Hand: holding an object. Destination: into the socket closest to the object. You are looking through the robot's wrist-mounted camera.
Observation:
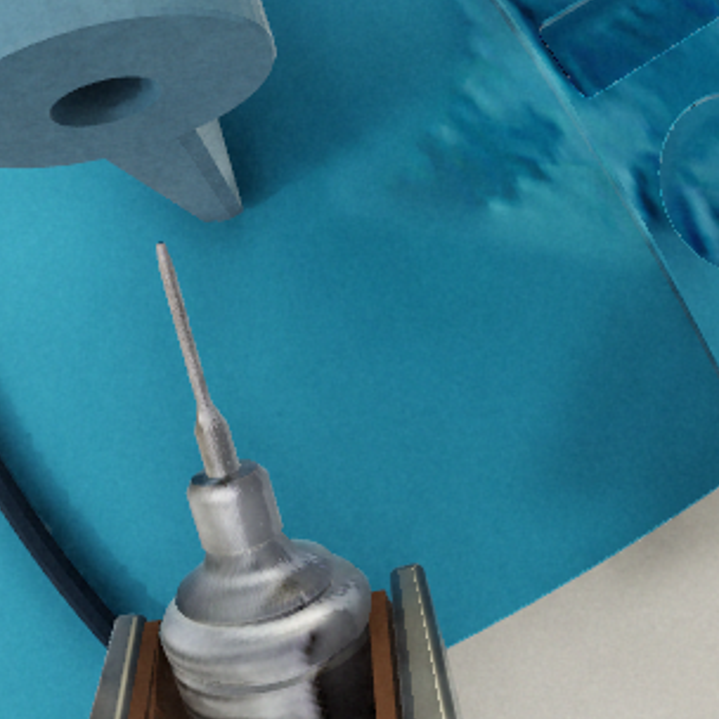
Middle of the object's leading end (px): [159, 241]
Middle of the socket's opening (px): [105, 102]
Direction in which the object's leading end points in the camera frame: [-0.26, -0.96, -0.06]
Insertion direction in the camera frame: [-0.26, -0.95, 0.18]
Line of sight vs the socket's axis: 68°
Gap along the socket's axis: 15.3 mm
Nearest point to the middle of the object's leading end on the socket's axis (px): [139, 238]
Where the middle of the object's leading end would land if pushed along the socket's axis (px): [126, 110]
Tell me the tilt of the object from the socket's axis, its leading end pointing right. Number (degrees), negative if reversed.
-1
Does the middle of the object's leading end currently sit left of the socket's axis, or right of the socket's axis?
Right
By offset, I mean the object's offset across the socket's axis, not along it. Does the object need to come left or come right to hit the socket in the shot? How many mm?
Left, 2.0 mm
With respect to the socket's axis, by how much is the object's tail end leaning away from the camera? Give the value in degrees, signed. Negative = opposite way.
14
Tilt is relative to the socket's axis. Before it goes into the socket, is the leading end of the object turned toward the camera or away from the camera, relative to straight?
toward
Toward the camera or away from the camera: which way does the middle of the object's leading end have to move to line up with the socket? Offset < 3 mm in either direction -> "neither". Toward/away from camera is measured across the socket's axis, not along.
Toward
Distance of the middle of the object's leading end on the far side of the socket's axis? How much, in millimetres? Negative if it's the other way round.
3.6
